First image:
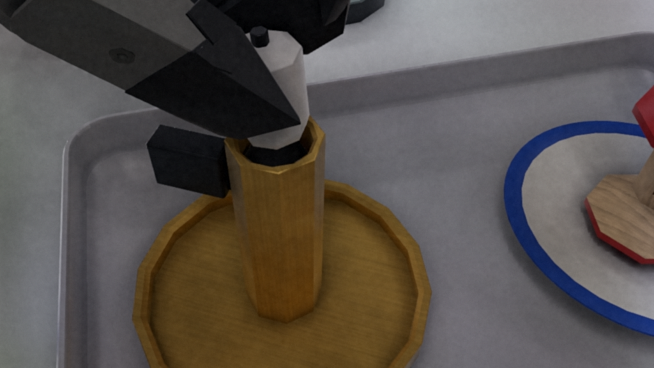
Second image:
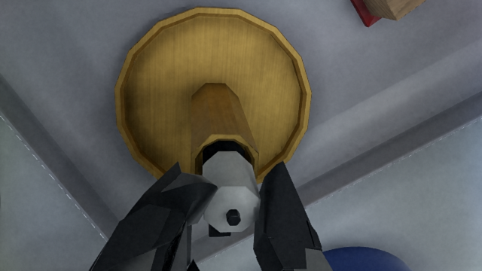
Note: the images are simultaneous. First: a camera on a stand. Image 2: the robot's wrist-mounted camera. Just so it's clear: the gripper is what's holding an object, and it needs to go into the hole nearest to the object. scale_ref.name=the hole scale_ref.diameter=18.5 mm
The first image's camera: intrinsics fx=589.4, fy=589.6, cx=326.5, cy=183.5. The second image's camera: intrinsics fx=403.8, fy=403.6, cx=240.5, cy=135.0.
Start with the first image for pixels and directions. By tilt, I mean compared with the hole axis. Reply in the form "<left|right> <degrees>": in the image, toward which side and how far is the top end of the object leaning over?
left 5

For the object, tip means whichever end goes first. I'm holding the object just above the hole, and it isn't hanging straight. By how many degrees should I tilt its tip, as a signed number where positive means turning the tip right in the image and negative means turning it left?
-5°

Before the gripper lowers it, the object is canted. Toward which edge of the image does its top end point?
Left

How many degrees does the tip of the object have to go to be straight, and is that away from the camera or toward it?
2°, away from the camera

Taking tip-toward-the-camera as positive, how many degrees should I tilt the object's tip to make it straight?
-2 degrees

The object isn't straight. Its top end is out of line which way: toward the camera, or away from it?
away
